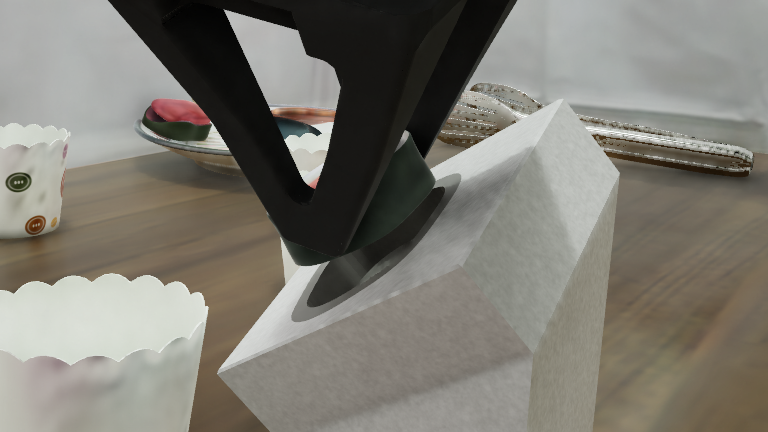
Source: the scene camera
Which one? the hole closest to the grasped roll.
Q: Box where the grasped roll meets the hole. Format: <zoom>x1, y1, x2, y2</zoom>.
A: <zoom>230, 90, 480, 340</zoom>
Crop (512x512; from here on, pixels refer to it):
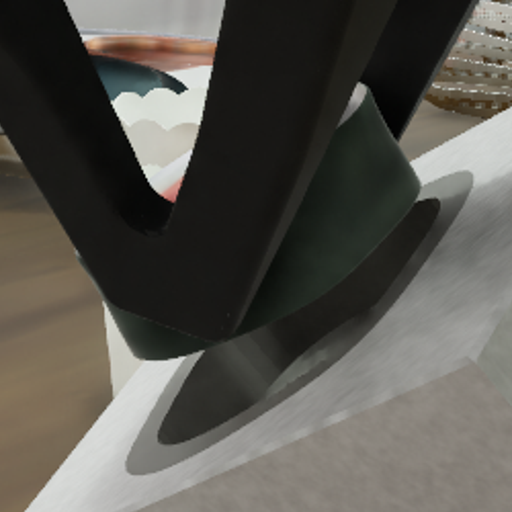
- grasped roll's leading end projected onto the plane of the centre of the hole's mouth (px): (308, 308)
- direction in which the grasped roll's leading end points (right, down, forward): [0.47, 0.84, 0.27]
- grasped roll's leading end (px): (277, 271)
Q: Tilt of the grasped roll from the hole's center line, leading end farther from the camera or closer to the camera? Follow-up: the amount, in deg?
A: farther, 3°
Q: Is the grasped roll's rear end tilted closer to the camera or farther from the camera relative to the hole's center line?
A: closer
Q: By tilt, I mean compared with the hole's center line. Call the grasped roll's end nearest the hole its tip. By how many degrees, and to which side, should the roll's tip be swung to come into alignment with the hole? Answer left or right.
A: 10 degrees, right
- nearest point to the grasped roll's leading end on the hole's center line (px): (264, 280)
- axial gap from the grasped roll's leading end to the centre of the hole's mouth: 6 mm
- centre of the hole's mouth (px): (295, 317)
